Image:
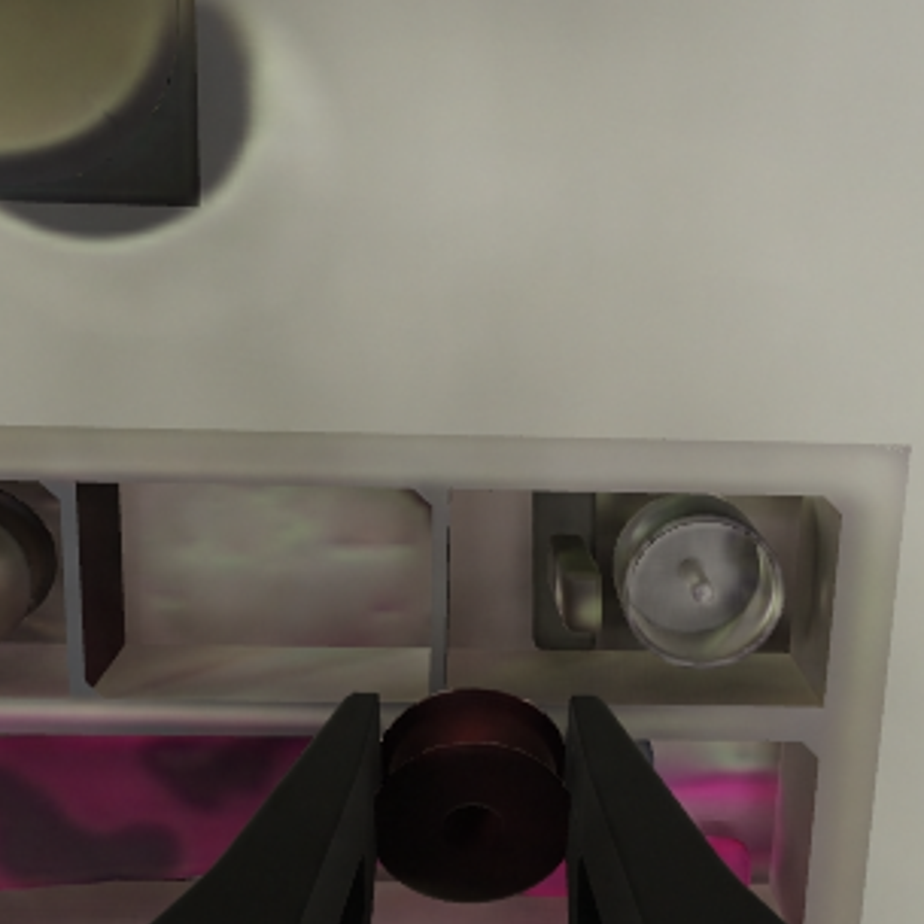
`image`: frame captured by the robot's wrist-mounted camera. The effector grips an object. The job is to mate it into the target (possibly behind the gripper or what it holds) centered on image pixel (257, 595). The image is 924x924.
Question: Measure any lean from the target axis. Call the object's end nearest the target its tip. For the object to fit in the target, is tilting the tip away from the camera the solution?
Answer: Yes

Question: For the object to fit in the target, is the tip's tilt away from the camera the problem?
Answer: No

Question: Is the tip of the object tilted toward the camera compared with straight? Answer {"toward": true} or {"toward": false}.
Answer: {"toward": true}

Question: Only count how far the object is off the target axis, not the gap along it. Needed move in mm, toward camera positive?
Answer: 3 mm

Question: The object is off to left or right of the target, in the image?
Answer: Right

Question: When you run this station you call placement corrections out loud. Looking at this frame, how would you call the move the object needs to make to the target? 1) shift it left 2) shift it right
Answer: 1
